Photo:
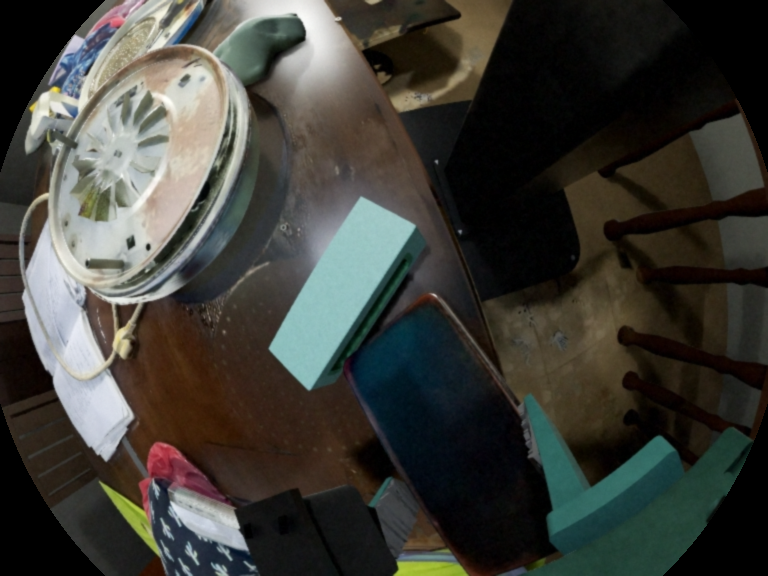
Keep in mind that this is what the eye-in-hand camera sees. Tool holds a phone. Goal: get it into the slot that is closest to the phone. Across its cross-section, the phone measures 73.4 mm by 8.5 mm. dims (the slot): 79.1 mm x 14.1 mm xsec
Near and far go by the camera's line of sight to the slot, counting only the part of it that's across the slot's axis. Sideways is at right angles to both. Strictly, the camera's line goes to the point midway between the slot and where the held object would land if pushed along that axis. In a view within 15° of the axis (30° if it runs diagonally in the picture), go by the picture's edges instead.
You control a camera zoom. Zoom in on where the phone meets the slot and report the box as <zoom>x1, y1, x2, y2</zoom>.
<zoom>270, 126, 720, 576</zoom>
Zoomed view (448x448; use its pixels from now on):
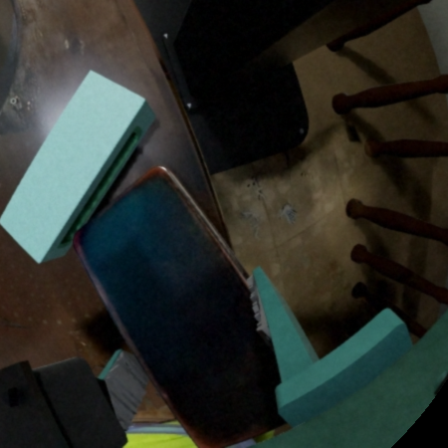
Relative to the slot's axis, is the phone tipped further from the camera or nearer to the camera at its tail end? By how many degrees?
Nearer, 8 deg
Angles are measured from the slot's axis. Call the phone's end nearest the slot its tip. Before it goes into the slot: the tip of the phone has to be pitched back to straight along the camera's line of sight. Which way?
Toward the lens
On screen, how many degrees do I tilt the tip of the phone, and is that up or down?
20°, down
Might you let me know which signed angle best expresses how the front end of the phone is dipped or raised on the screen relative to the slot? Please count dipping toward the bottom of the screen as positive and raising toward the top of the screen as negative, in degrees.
-20°
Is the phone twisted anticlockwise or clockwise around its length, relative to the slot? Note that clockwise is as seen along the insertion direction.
Anticlockwise
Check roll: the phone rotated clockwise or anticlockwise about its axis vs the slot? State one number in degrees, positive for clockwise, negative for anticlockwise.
-4
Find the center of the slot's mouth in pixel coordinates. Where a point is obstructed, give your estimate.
[99, 190]
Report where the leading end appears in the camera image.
[113, 201]
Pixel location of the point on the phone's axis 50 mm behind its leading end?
[161, 277]
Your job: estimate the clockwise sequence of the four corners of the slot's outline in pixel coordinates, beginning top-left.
[133, 131], [139, 136], [70, 241], [59, 244]
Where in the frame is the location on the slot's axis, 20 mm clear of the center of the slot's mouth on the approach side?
[126, 210]
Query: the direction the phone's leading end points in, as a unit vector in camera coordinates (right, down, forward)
[-0.48, -0.72, 0.50]
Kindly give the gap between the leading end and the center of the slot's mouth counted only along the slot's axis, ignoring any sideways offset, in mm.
12 mm
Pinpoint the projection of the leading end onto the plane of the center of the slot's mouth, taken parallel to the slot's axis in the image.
[98, 190]
